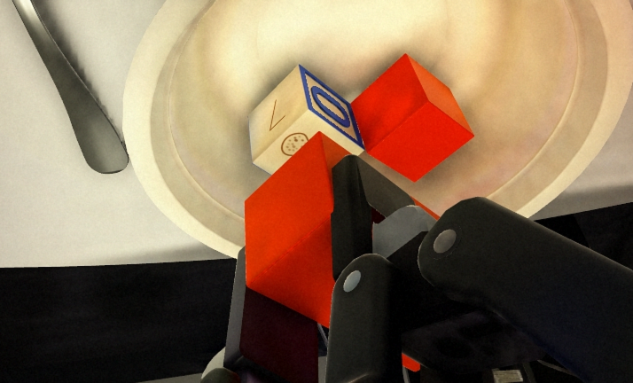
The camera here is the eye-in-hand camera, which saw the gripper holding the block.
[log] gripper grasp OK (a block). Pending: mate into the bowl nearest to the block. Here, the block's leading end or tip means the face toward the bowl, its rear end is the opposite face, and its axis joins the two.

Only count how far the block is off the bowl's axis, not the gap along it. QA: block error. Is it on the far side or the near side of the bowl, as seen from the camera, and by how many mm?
Near side, 7.1 mm
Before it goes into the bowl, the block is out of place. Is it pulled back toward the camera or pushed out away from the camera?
Pulled back
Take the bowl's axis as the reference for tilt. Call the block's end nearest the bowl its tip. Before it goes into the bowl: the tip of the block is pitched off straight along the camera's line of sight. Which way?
Away from the lens
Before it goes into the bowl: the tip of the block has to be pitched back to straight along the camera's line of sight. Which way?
Toward the lens
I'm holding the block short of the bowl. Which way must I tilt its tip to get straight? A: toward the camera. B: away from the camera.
A
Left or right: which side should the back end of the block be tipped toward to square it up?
Left
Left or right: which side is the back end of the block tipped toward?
Right
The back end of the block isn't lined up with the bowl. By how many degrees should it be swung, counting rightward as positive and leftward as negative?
-2°
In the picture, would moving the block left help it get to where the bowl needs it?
No
